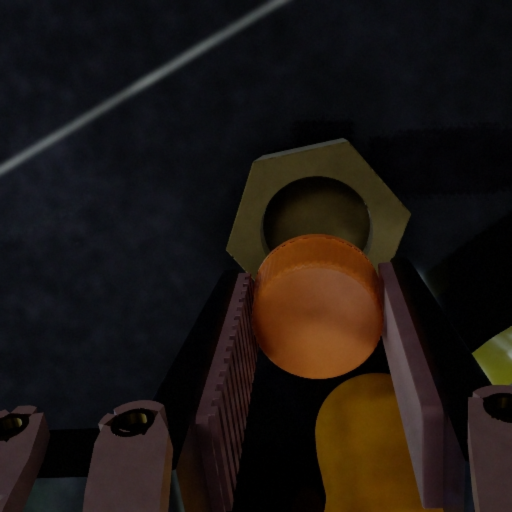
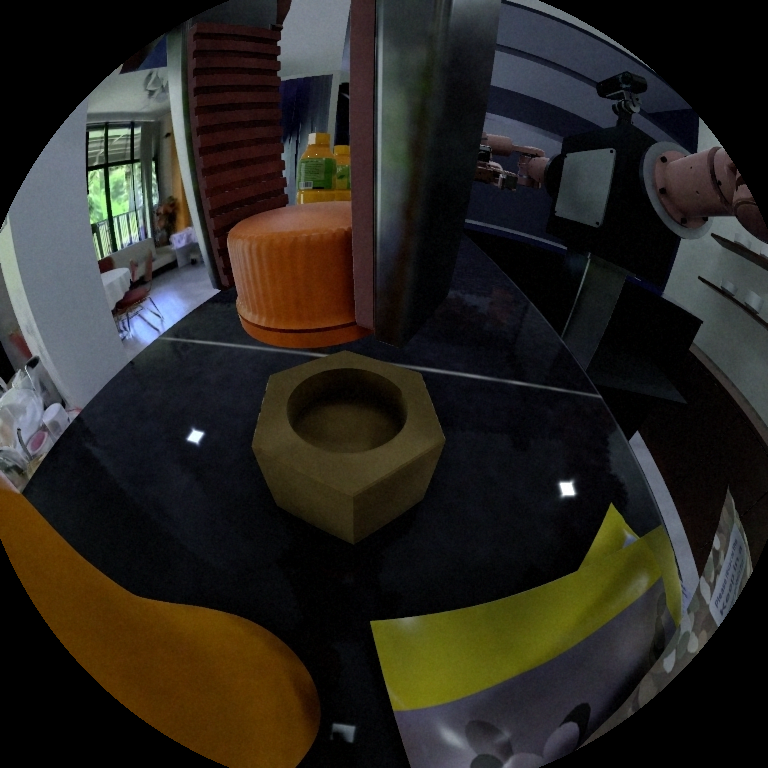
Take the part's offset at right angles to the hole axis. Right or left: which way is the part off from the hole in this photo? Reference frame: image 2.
It's off to the left.

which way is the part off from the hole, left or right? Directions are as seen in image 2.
left

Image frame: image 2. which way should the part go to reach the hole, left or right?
right

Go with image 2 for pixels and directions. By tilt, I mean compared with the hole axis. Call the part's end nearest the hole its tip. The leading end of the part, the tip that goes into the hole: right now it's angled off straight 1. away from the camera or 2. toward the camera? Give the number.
1

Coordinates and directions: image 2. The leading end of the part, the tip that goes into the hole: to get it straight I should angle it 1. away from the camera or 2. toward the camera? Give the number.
2

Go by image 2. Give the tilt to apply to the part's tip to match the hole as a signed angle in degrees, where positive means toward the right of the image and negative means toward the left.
-4°

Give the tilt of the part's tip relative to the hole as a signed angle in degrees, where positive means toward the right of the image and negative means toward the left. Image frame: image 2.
+4°

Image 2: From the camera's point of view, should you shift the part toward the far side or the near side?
The far side

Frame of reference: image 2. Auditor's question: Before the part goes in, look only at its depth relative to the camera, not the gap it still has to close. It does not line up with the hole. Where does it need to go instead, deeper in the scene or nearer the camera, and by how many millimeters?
Deeper in the scene, 6.8 mm
